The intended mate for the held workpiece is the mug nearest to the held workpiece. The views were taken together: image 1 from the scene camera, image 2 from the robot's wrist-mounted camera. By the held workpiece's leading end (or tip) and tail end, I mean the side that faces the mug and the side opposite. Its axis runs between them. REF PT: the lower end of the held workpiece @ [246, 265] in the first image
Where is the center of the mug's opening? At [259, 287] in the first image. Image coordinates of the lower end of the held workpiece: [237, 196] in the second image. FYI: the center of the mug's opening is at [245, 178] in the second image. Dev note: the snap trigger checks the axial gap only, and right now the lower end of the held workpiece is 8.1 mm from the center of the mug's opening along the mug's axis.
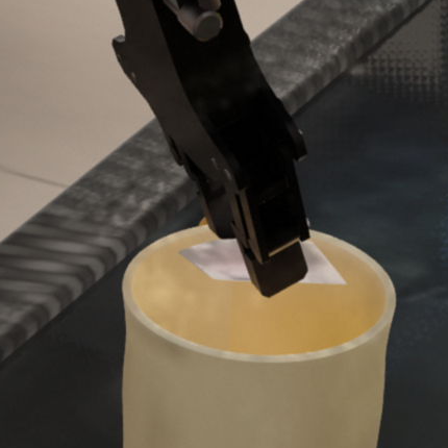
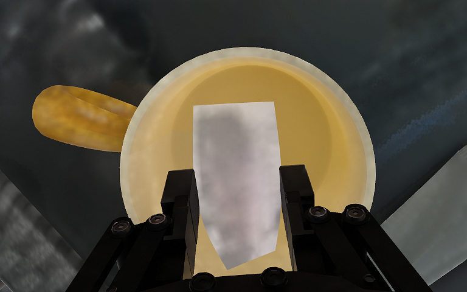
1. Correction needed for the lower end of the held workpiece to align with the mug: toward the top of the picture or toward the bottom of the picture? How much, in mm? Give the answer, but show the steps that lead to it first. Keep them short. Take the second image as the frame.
Leading end at [237, 196], mug at [245, 178]
Gap along the axis ≈ 8.1 mm
Pushed straight in, it lands at [239, 190]
Its miss has a component of 12.0 px toward the bottom of the picture
Scale that way ≈ 2.7 px/mm
Offset = 12.0 / 2.7 = 4.4 mm
=> up, 4.4 mm
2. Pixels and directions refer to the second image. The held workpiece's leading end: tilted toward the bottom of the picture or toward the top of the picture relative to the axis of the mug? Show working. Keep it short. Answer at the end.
Leading end at [237, 196]
10 mm back along its center line: [237, 196]
If it were straight, that would be at [236, 204]
The difference has a component of 8.0 px toward the top of the picture
At about 3.0 px/mm, that's 8.0 / 3.0 = 2.7 mm
Its tail end leans asin(2.7 / 10) = 16° that way, so its leading end points toward the bottom of the picture
=> down
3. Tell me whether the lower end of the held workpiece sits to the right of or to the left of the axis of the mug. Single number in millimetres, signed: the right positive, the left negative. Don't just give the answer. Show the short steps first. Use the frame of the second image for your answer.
Leading end at [237, 196], mug at [245, 178]
Gap along the axis ≈ 8.1 mm
Pushed straight in, it lands at [239, 190]
Its miss has a component of 6.1 px to the left
Scale that way ≈ 2.77 px/mm
Offset = 6.1 / 2.77 = 2.2 mm
=> -2.2
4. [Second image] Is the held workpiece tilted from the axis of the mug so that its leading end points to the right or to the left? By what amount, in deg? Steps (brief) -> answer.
Leading end at [237, 196]
10 mm back along its center line: [237, 196]
If it were straight, that would be at [236, 204]
The difference has a component of 1.2 px to the right
At about 3.09 px/mm, that's 1.2 / 3.09 = 0.4 mm
Its tail end leans asin(0.4 / 10) = 2° that way, so its leading end points to the left
=> left, 2°
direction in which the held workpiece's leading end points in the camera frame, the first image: [-0.32, 0.86, 0.40]
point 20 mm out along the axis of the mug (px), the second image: [242, 193]
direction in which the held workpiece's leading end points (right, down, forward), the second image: [0.02, 0.10, 0.99]
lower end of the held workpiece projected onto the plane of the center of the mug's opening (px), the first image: [245, 286]
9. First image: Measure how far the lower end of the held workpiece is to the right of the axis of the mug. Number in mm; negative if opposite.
-5.0
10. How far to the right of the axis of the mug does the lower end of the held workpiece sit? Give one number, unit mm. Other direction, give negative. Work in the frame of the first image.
-5.0
